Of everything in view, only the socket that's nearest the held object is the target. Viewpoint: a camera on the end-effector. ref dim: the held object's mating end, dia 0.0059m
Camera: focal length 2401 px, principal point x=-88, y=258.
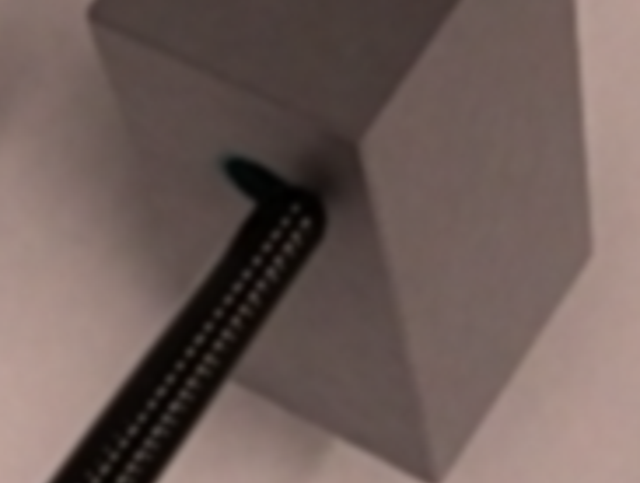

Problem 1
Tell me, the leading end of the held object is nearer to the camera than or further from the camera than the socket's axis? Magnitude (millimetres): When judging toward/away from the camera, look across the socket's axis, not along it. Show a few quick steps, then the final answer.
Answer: Leading end at x=310, y=195, socket at x=264, y=188
Gap along the axis ≈ 0.1 mm
Pushed straight in, it lands at x=310, y=194
Its miss has a component of 20.9 px nearer to the camera
Scale that way ≈ 4.96 px/mm
Offset = 20.9 / 4.96 = 4.2 mm
=> nearer, 4.2 mm
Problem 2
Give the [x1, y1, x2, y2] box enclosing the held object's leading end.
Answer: [281, 172, 338, 217]
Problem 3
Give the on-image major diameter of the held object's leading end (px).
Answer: 66 px
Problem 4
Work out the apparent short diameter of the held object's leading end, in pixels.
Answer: 29 px
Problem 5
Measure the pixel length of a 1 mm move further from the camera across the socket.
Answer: 4.8
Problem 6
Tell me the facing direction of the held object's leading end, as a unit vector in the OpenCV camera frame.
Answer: [0.58, -0.74, 0.33]
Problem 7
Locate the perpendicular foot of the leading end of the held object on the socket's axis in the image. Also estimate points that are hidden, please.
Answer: x=264, y=188
